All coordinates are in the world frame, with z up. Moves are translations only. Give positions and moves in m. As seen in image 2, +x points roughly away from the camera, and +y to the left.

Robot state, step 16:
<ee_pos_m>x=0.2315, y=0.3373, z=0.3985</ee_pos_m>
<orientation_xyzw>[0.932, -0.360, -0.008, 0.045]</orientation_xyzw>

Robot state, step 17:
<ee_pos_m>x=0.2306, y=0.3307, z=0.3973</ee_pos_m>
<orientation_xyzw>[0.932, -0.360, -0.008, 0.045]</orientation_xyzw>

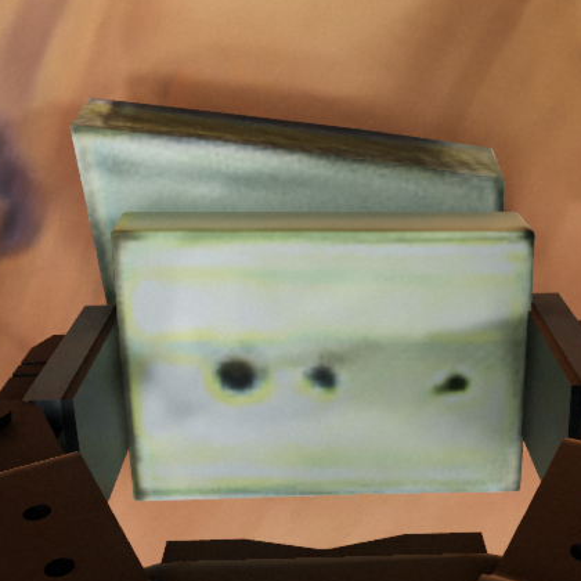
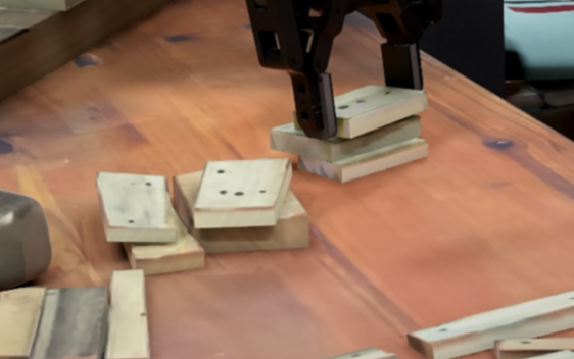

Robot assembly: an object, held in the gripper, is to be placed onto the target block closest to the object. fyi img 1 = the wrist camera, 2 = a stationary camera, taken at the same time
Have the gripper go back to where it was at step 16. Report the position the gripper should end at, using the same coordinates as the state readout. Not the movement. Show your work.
Now at x=0.2306, y=0.3307, z=0.3973
Move by x=0.0009, y=0.0066, z=0.0012
x: 0.2306 + 0.0009 = 0.2315
y: 0.3307 + 0.0066 = 0.3373
z: 0.3973 + 0.0012 = 0.3985
Answer: x=0.2315, y=0.3373, z=0.3985
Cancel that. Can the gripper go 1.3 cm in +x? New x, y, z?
x=0.2436, y=0.3307, z=0.3973
